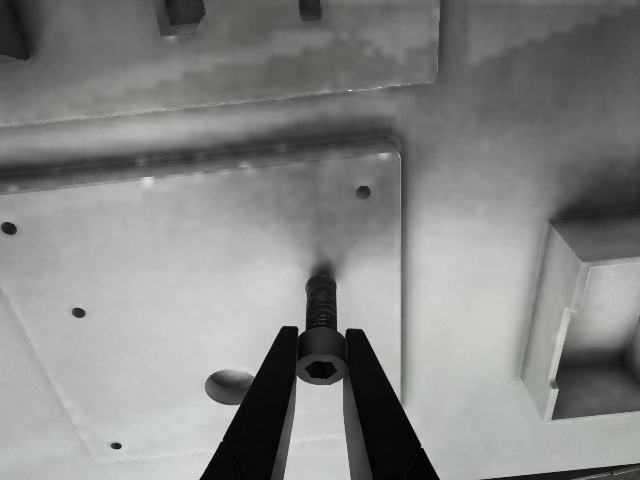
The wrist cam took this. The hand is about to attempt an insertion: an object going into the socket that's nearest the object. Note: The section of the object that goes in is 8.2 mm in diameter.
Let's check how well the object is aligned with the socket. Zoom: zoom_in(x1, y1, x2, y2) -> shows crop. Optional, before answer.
zoom_in(230, 240, 370, 380)
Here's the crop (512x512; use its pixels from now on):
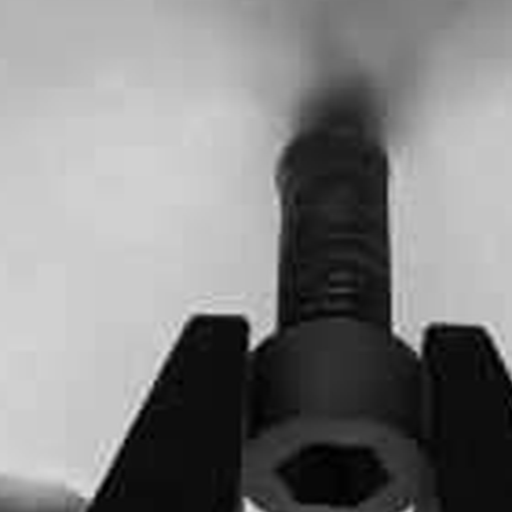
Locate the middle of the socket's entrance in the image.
[333, 173]
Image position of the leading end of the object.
[335, 168]
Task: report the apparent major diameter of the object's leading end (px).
107
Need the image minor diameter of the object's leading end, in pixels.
76
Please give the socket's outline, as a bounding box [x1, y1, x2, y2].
[276, 128, 390, 217]
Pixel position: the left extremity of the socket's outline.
[276, 179]
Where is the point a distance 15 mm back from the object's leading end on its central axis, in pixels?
[334, 318]
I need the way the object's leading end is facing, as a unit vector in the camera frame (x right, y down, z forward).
[0.01, -0.64, 0.77]
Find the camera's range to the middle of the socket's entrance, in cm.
14.9 cm
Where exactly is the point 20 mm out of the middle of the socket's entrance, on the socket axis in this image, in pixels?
[350, 354]
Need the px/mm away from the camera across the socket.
10.1
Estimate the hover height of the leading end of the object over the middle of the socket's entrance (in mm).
1.8
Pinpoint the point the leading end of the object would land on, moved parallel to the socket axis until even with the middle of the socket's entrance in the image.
[333, 153]
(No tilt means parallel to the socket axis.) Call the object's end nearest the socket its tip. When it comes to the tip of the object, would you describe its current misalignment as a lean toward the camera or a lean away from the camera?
Toward
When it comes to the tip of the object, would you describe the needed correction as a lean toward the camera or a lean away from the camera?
Away
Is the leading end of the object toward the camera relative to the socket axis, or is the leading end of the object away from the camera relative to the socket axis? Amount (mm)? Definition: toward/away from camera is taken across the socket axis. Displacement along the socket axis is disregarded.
1.9 mm toward
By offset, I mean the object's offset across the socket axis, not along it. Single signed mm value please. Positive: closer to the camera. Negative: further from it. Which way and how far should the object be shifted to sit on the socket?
-1.9
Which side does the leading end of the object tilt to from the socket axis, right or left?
Right
